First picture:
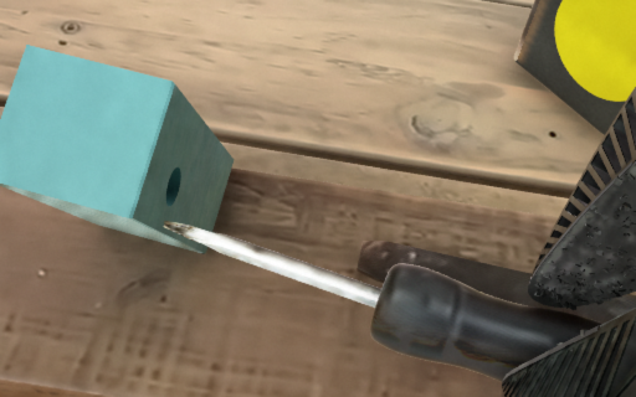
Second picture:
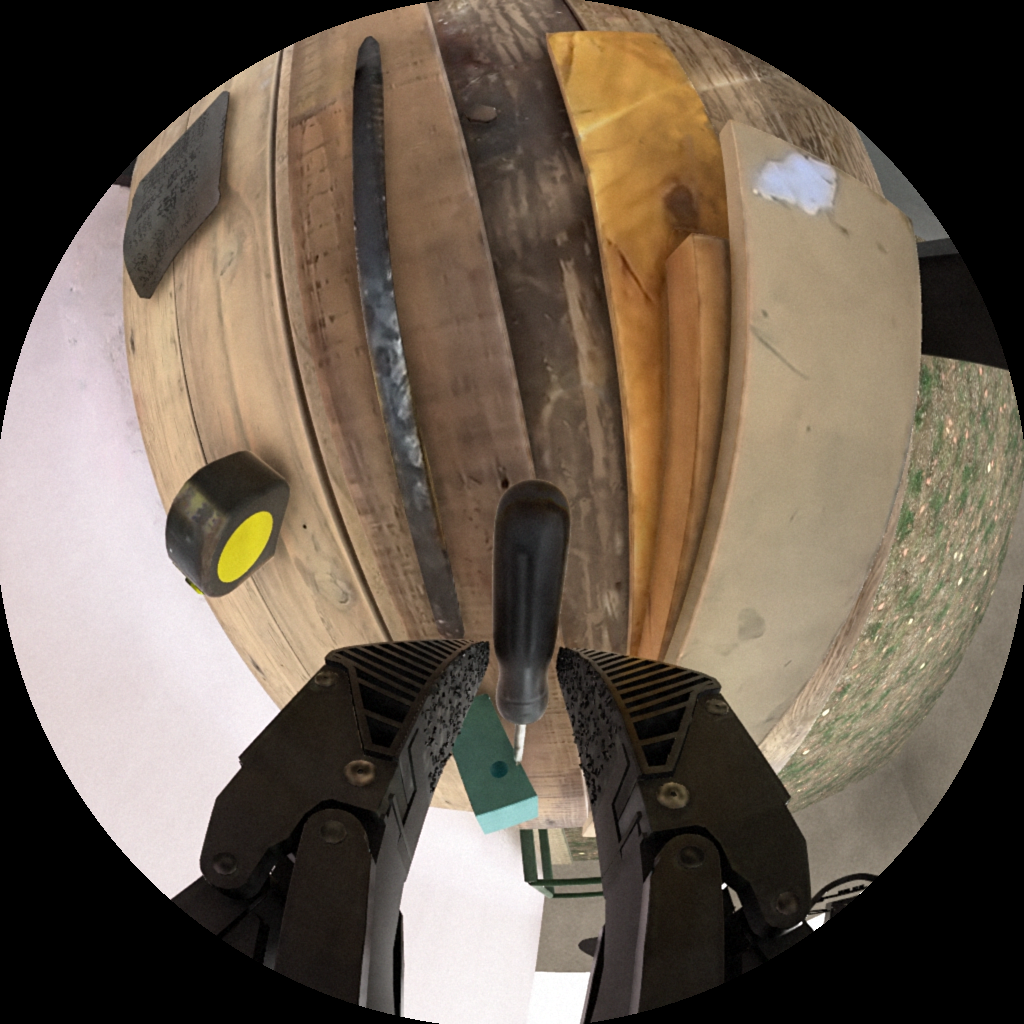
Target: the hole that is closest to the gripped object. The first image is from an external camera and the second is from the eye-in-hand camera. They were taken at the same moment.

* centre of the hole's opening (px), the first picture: (173, 186)
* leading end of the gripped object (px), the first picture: (163, 223)
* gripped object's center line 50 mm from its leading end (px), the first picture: (369, 296)
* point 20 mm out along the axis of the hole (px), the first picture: (255, 208)
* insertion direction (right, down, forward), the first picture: [-0.96, -0.25, 0.11]
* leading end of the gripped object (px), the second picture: (517, 764)
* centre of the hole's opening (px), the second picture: (499, 769)
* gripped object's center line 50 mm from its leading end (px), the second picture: (522, 712)
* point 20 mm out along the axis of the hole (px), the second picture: (495, 751)
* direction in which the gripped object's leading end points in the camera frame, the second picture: [-0.03, 0.91, 0.41]
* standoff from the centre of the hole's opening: 0.8 mm
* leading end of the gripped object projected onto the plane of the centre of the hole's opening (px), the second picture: (517, 765)
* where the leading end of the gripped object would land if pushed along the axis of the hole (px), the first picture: (160, 222)
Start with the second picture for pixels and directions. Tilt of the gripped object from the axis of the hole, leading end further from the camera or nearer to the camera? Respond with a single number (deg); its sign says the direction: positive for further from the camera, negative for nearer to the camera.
2
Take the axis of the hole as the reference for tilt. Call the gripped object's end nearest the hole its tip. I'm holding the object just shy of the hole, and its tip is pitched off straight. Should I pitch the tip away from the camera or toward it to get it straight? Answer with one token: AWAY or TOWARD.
TOWARD
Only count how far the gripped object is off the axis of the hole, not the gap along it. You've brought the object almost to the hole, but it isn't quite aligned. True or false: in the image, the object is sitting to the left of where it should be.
False
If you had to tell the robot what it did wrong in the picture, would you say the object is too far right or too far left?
I'd say it's too far right.
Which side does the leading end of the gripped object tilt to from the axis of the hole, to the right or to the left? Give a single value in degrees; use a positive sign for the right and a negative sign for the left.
-5
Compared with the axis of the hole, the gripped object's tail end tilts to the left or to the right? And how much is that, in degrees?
right, 5°
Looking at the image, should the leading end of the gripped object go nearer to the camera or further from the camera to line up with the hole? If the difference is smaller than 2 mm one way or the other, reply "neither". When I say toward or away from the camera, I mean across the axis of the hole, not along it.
neither
